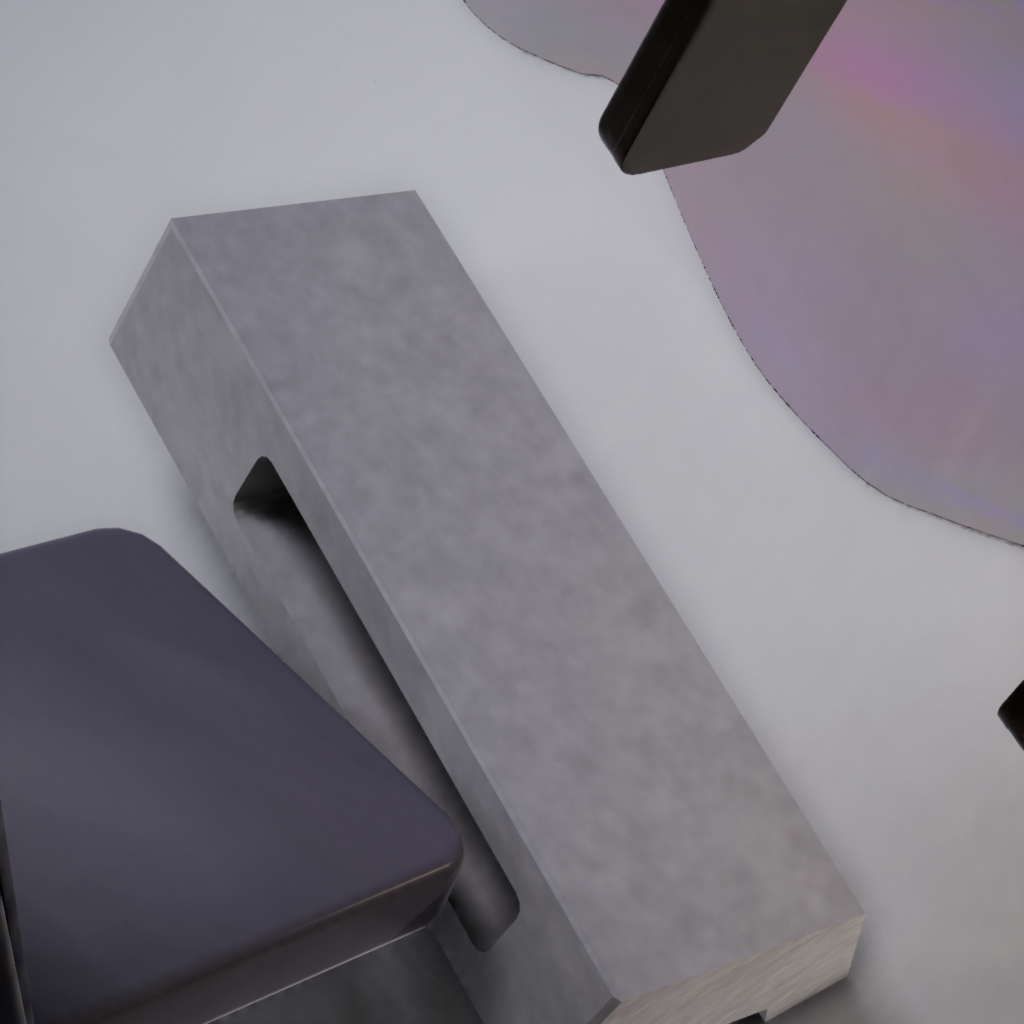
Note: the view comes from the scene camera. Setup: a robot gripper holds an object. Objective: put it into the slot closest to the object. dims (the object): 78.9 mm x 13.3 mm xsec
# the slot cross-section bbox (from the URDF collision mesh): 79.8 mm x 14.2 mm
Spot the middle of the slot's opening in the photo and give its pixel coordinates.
(369, 697)

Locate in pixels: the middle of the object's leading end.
(292, 707)

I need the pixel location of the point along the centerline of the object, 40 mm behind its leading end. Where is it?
(75, 780)

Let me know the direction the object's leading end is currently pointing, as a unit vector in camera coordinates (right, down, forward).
[0.66, -0.19, 0.73]

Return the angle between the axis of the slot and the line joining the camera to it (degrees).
55.3°

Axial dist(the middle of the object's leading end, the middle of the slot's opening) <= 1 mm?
No

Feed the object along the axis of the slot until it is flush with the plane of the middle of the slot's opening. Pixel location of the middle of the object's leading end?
(344, 694)

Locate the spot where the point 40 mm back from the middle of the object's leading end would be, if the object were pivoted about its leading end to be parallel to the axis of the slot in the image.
(48, 768)

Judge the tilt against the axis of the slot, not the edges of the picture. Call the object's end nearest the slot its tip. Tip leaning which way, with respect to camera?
Away from the camera.

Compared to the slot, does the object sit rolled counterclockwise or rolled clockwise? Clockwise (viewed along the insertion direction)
Counterclockwise

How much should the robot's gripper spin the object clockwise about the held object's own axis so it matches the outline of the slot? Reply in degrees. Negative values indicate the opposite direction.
+15.8

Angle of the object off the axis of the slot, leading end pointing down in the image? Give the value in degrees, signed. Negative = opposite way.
-3.6

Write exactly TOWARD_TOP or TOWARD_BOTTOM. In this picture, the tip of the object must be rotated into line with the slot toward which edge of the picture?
TOWARD_BOTTOM

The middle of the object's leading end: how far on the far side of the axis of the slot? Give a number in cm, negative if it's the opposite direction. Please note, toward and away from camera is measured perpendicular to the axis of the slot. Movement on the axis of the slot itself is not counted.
+0.60
